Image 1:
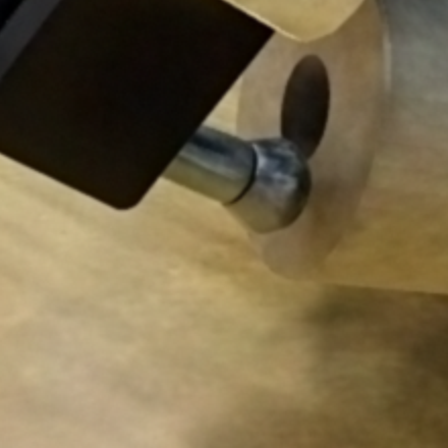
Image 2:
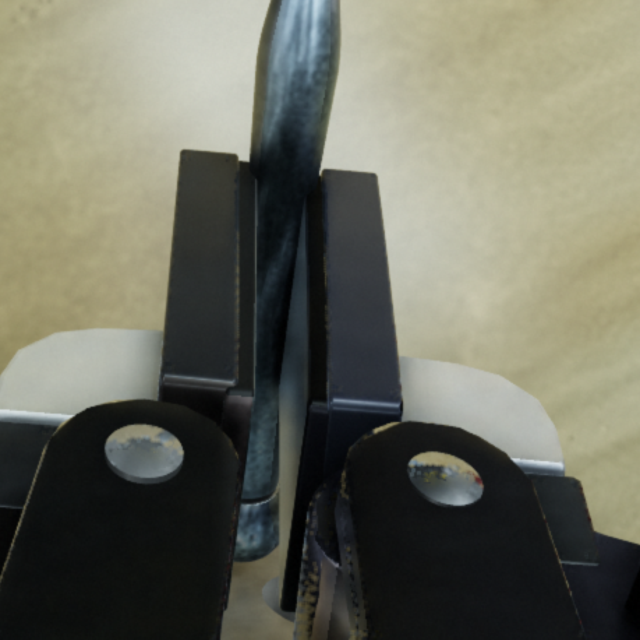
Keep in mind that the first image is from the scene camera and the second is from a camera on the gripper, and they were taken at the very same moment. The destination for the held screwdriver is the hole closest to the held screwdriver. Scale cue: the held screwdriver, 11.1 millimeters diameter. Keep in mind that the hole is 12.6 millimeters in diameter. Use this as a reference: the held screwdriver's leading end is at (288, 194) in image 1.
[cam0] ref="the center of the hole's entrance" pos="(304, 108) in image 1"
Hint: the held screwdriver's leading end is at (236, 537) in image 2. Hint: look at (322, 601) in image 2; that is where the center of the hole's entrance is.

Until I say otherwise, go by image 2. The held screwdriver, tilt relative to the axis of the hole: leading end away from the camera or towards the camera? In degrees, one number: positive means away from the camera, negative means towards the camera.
16
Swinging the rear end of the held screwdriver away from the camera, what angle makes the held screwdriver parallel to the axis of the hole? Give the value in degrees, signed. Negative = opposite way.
16
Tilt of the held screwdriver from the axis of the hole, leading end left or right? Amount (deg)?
1 deg right
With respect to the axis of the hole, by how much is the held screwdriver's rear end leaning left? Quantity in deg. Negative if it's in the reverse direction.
1
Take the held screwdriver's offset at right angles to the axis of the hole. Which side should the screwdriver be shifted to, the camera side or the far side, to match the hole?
The camera side, 4.8 mm.
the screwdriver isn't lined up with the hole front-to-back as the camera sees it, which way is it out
back, away from the camera
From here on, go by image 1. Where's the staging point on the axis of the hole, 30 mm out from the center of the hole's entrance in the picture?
(57, 74)
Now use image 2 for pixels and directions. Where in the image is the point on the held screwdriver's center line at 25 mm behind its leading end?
(262, 339)
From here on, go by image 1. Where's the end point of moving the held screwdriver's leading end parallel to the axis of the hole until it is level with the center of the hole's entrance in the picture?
(313, 196)
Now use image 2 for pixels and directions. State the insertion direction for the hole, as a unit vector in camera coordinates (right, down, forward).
[-0.15, 0.98, 0.17]
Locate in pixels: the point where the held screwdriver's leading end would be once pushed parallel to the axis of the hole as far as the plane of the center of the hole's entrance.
(232, 564)
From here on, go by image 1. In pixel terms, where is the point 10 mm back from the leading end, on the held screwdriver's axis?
(218, 166)
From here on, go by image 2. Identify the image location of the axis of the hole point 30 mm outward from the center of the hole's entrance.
(369, 323)
